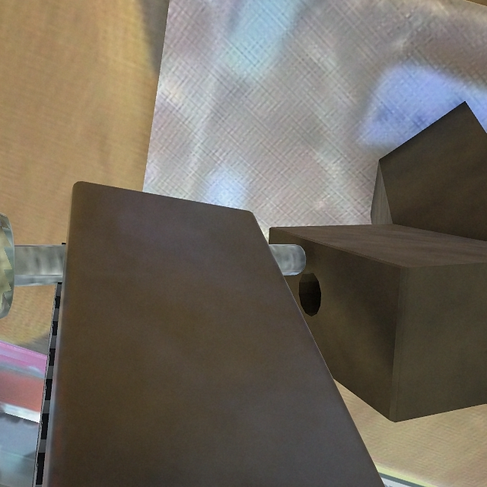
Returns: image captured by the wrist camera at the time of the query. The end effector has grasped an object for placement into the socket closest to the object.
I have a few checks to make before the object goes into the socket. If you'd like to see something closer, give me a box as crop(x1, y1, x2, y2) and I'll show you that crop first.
crop(210, 180, 390, 360)
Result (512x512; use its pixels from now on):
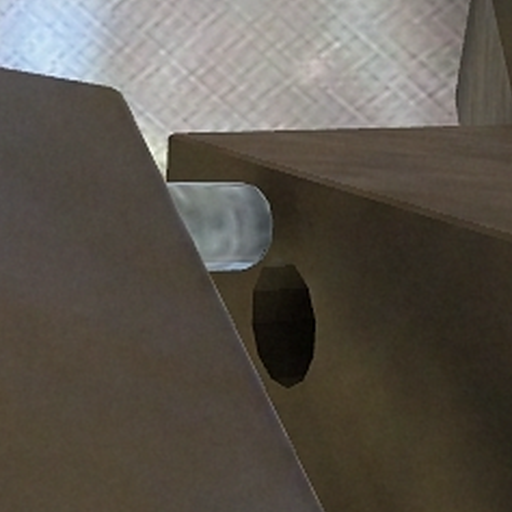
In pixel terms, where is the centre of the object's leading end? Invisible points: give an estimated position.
(250, 225)
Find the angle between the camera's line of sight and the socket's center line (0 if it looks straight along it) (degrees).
61°
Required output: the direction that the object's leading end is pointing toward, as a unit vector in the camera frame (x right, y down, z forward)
[0.85, 0.00, 0.53]
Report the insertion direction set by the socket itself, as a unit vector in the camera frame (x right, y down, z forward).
[0.93, -0.04, 0.37]
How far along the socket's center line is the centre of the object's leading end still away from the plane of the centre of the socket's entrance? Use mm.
2 mm
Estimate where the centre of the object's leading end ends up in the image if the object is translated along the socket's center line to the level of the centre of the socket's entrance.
(279, 223)
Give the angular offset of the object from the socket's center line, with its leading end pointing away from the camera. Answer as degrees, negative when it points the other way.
10
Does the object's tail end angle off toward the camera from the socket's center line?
yes
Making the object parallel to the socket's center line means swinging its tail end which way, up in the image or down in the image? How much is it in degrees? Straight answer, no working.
down, 1°
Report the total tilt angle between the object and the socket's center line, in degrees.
10°
